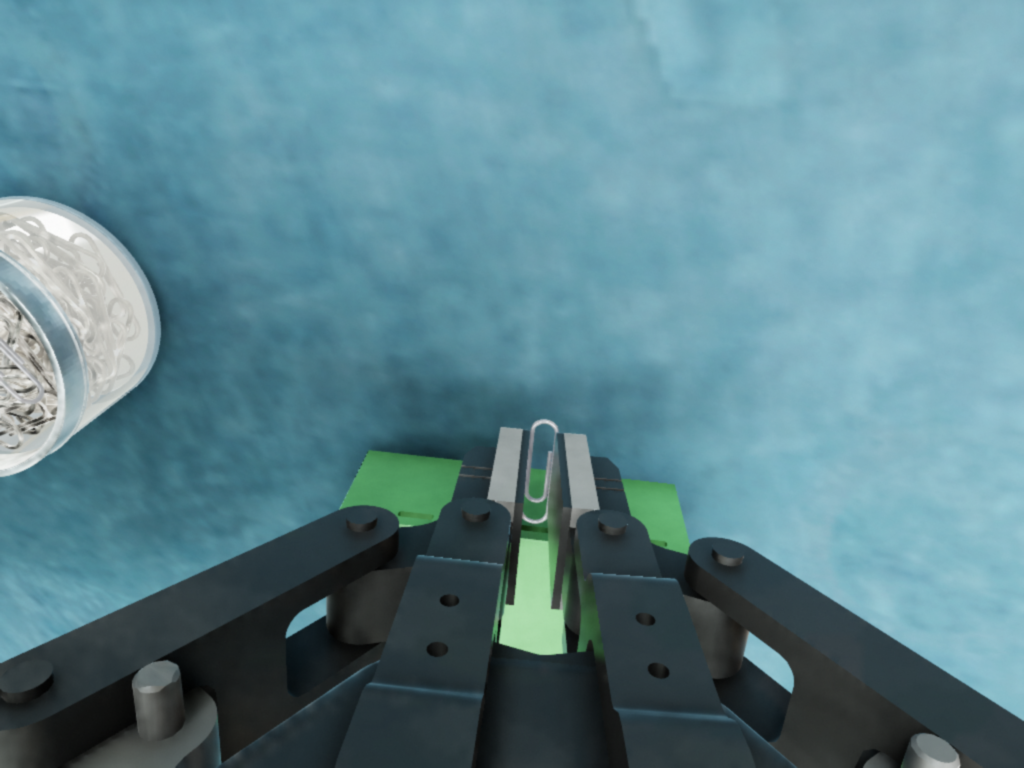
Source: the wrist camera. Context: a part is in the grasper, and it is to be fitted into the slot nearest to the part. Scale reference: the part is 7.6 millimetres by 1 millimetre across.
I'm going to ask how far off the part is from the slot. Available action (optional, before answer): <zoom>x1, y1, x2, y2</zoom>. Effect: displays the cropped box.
<zoom>460, 410, 620, 570</zoom>
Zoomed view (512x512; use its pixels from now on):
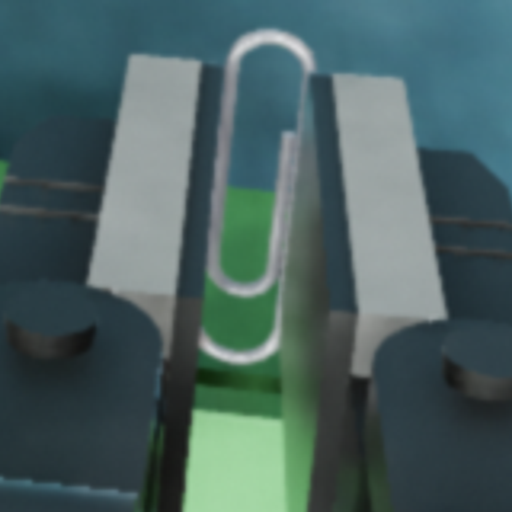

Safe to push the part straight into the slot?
Not yet. Roll the part 5° counterclockwise, as seen from its tail end. Then slide it straight in.

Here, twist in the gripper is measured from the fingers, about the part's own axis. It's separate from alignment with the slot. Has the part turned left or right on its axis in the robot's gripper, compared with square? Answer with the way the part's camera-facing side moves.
Left
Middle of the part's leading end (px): [232, 362]
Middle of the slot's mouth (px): [230, 379]
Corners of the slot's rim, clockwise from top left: [174, 365], [287, 377], [287, 395], [173, 381]
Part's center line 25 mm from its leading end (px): [263, 77]
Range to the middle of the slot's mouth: 17.5 cm
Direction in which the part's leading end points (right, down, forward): [-0.07, 0.90, 0.44]
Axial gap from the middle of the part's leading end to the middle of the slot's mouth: 1.5 mm
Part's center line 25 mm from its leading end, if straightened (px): [267, 77]
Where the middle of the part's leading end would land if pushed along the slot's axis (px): [230, 377]
